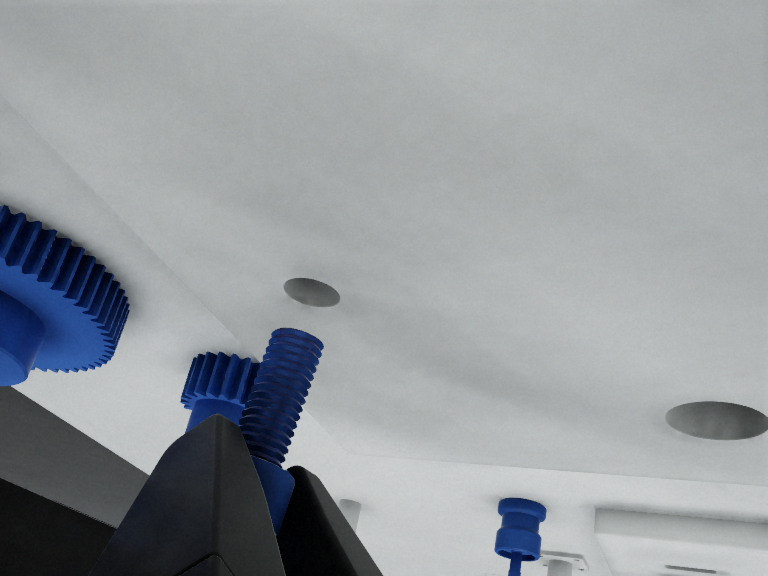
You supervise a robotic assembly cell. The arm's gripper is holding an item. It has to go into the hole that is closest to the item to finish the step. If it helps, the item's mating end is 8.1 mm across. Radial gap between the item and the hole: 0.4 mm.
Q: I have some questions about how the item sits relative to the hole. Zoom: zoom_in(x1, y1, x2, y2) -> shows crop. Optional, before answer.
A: zoom_in(80, 256, 400, 576)
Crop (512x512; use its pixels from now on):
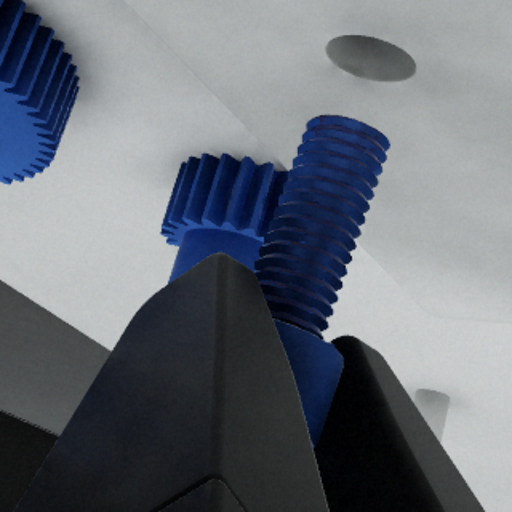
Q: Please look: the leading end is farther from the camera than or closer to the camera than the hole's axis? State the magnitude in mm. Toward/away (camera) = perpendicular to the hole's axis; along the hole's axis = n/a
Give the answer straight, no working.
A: Closer, 2.9 mm
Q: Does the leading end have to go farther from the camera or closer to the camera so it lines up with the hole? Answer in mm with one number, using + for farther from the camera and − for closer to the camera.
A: 2.9
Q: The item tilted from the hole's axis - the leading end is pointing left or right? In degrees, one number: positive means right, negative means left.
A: 4
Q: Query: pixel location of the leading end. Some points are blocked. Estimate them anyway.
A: [349, 134]
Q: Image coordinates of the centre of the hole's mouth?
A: [370, 60]
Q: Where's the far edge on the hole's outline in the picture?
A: [365, 79]
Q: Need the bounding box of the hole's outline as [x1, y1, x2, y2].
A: [326, 36, 414, 82]
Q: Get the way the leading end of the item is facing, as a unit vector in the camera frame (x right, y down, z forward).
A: [0.27, -0.85, 0.45]
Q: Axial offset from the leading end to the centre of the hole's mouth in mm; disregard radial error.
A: 9.6 mm
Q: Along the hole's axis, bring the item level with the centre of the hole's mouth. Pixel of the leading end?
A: [372, 46]
